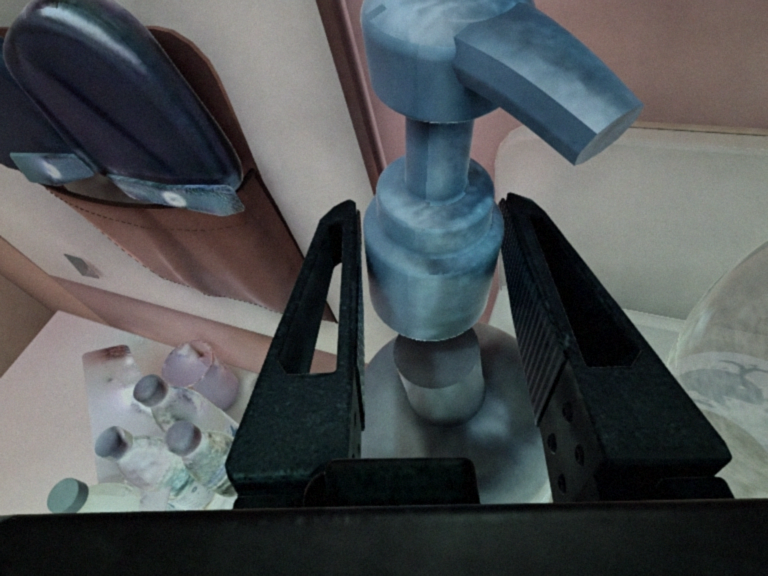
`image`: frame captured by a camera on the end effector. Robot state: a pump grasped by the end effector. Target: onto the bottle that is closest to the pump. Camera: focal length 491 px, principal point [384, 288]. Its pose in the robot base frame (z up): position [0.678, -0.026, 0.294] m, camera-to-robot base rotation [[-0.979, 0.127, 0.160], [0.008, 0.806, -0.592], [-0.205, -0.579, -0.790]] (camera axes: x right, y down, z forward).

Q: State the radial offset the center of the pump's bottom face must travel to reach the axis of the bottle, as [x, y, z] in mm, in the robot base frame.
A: [0.9, 6.5, 0.0]

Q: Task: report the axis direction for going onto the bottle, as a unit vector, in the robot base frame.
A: [0.00, 0.00, -1.00]

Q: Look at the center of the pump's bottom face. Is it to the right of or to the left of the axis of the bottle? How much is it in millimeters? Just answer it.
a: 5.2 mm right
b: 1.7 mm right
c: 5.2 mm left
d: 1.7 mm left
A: b

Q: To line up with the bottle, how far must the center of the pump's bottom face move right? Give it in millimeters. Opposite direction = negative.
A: -1.7

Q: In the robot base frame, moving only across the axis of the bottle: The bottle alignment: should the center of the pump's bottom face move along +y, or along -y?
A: +y

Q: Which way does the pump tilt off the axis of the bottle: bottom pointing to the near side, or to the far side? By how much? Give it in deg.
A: 2.6° to the far side

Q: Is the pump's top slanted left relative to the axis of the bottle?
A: no

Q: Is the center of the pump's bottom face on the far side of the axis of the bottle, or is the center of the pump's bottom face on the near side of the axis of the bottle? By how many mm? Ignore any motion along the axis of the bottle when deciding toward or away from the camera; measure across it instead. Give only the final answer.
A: 6.3 mm to the far side

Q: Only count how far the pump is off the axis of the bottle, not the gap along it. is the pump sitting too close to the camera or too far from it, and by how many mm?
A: too far from the camera, 6.3 mm

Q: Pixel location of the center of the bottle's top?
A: [435, 348]

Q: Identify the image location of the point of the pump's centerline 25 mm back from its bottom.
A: [432, 222]

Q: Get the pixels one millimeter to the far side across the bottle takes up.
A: 3.2

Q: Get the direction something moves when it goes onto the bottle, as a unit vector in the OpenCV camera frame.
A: [0.20, 0.58, 0.79]

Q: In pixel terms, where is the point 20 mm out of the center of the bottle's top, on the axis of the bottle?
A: [425, 308]

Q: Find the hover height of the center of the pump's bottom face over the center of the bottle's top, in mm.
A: 18.4

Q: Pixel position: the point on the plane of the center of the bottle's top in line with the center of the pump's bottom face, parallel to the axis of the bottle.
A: [437, 328]
